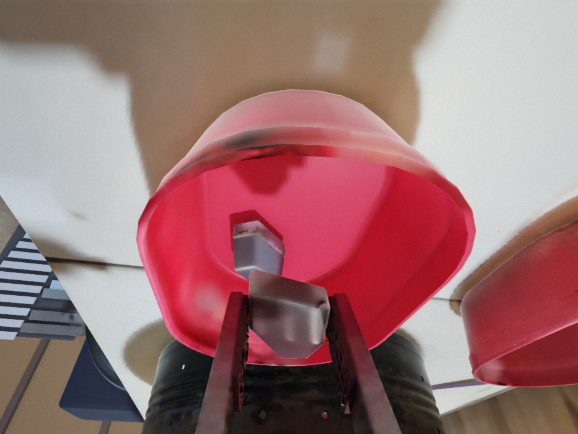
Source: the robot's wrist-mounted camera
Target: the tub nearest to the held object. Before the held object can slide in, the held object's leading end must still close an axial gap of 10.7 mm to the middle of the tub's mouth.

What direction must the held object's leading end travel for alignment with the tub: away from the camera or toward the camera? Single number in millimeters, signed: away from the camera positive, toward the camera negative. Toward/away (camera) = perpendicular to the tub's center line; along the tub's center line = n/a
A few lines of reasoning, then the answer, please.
Leading end at (287, 307), tub at (287, 308)
Gap along the axis ≈ 10.7 mm
Pushed straight in, it lands at (286, 285)
Its miss has a component of 22.2 px toward the camera
Scale that way ≈ 0.97 px/mm
Offset = 22.2 / 0.97 = 22.9 mm
Final answer: +22.9

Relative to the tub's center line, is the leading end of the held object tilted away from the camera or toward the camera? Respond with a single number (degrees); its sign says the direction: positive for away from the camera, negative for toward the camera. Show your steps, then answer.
If it were straight, the held object would be seen about 64° from end-on
It's seen about 53° from end-on
Its back end leans 64 - 53 = 11° toward the camera, so its leading end points away from the camera
Final answer: +11
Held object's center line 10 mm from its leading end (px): (287, 326)
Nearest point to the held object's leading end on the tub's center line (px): (288, 327)
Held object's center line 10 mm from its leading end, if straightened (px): (287, 329)
